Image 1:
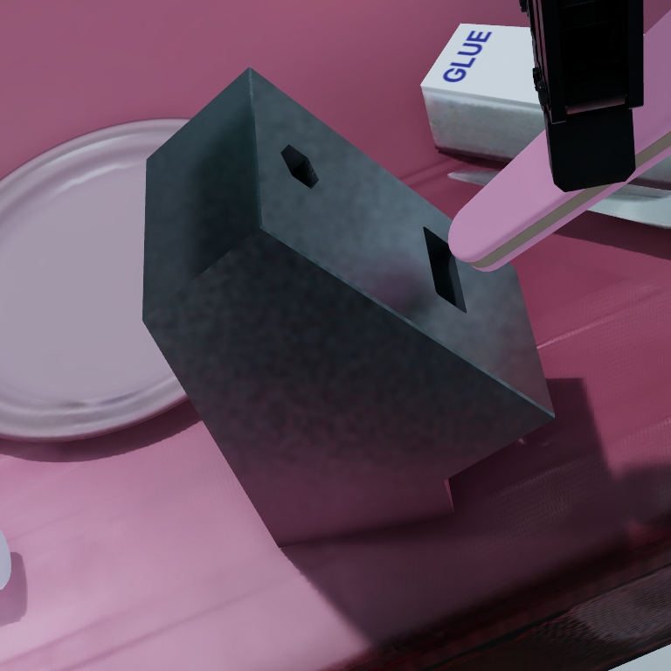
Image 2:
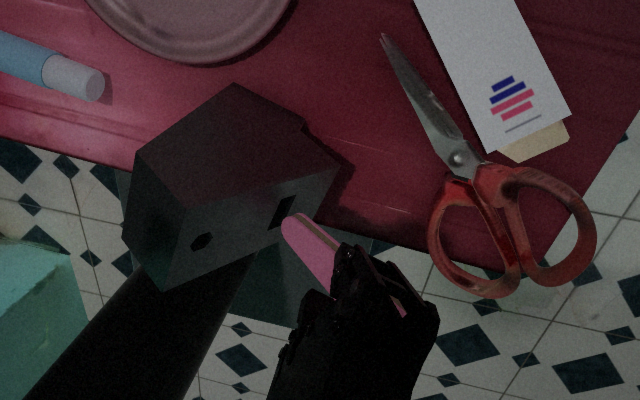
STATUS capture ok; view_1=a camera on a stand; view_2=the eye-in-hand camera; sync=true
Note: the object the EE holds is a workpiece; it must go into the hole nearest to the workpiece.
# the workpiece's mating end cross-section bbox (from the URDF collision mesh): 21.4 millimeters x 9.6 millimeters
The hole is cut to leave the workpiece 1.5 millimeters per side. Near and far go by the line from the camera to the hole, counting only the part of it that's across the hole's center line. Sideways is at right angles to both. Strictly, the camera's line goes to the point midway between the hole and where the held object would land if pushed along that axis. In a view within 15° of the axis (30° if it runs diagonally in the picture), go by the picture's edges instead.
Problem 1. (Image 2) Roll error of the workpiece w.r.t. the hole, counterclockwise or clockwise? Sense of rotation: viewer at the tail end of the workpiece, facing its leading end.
counterclockwise
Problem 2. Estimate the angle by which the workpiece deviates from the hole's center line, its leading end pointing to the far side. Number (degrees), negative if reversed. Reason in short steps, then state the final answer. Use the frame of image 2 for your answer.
If it were straight, the workpiece would be seen about 67° from end-on
It's seen about 63° from end-on
Its tail end leans 67 - 63 = 4° to the near side, so its leading end points to the far side
So: 4
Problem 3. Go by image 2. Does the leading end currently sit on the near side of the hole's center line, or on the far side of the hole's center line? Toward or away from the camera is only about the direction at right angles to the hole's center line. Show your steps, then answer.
Image 2: leading end at x=287, y=219, hole at x=281, y=212
Image 1: leading end at x=459, y=254, hole at x=444, y=269
Let g be the gap along the axis, d the offset away from image 2's camera, and s the offset downward in image 2
s ≈ 0.3 mm
In image 2 it looks 5.0 mm out along the axis: 0.91 g + 0.41 d = 5.0
In image 1 it looks -1.0 mm across the axis (down is positive): 1.0 d + 0.03 s = -1.0
Solving: g = 5.9 mm, d = -1.0 mm
So: near side
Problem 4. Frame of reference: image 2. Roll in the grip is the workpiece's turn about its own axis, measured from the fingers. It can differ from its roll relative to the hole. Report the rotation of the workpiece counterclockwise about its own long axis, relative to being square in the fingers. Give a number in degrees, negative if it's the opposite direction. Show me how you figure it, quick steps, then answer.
Across its leading end, its midline runs from x=281, y=222 to x=294, y=217
Square in the fingers, that would run from x=282, y=220 to x=293, y=219
So it's rolled about 17° counterclockwise
So: 17
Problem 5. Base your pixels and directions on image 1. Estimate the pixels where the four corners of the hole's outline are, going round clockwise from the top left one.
x=422, y=225, x=452, y=247, x=467, y=314, x=436, y=293
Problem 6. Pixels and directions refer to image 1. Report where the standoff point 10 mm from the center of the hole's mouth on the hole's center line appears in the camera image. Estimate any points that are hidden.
x=474, y=248
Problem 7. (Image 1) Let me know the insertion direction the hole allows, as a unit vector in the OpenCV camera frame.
[-0.72, 0.49, 0.49]
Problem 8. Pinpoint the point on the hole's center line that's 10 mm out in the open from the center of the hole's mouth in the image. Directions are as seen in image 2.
x=293, y=224
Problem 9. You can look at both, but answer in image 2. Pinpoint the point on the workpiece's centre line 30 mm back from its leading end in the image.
x=323, y=256
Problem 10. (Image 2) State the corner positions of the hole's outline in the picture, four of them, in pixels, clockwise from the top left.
x=281, y=199, x=296, y=194, x=282, y=225, x=266, y=231
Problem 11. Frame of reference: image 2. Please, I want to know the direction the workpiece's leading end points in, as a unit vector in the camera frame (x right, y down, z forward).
[-0.65, -0.62, 0.43]
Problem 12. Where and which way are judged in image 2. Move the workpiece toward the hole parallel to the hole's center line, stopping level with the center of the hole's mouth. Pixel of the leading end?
x=280, y=212
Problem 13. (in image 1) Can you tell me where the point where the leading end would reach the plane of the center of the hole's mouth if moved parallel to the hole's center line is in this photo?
x=442, y=266
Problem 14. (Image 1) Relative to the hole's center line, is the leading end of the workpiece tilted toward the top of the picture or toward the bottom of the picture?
down
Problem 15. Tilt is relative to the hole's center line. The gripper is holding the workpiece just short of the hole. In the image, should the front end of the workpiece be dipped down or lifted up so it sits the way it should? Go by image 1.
up
